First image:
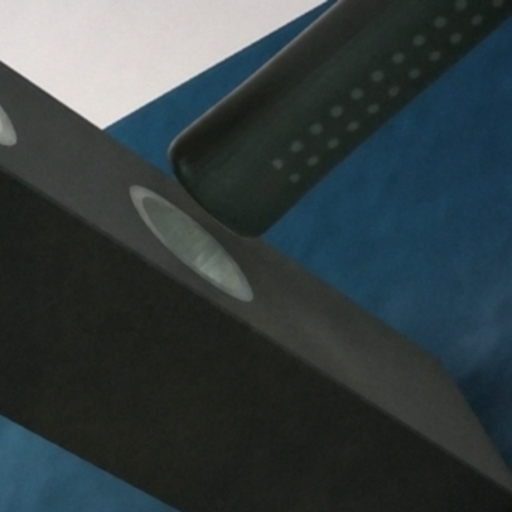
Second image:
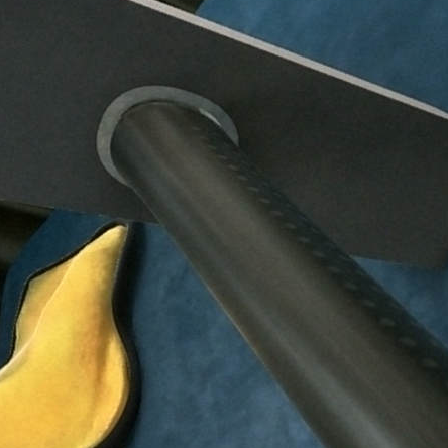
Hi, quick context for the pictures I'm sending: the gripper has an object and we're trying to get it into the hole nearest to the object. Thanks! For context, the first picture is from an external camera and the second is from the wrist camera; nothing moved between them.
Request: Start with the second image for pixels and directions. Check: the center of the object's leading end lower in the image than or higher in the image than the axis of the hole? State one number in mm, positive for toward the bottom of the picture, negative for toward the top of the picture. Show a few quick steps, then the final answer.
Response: Leading end at (166, 144), hole at (171, 144)
Gap along the axis ≈ 8.0 mm
Pushed straight in, it lands at (156, 133)
Its miss has a component of 13.7 px toward the top of the picture
Scale that way ≈ 4.37 px/mm
Offset = 13.7 / 4.37 = 3.1 mm
Final answer: -3.1
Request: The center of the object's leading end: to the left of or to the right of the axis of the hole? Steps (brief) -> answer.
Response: Leading end at (166, 144), hole at (171, 144)
Gap along the axis ≈ 8.0 mm
Pushed straight in, it lands at (156, 133)
Its miss has a component of 12.7 px to the left
Scale that way ≈ 4.74 px/mm
Offset = 12.7 / 4.74 = 2.7 mm
Final answer: left
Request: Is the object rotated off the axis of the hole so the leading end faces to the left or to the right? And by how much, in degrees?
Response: left, 1°
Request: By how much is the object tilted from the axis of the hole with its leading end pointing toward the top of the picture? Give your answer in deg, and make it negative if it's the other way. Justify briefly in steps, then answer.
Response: Leading end at (166, 144)
50 mm back along its center line: (265, 255)
If it were straight, that would be at (255, 239)
The difference has a component of 19.2 px toward the bottom of the picture
At about 5.42 px/mm, that's 19.2 / 5.42 = 3.5 mm
Its tail end leans asin(3.5 / 50) = 4° that way, so its leading end points toward the top of the picture
Final answer: 4
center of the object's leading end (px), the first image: (206, 197)
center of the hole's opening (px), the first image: (192, 243)
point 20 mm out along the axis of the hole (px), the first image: (270, 165)
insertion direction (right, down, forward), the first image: [-0.69, 0.67, 0.26]
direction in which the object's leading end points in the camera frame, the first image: [-0.74, 0.62, 0.26]
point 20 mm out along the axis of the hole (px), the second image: (200, 174)
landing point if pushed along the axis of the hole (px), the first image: (175, 228)
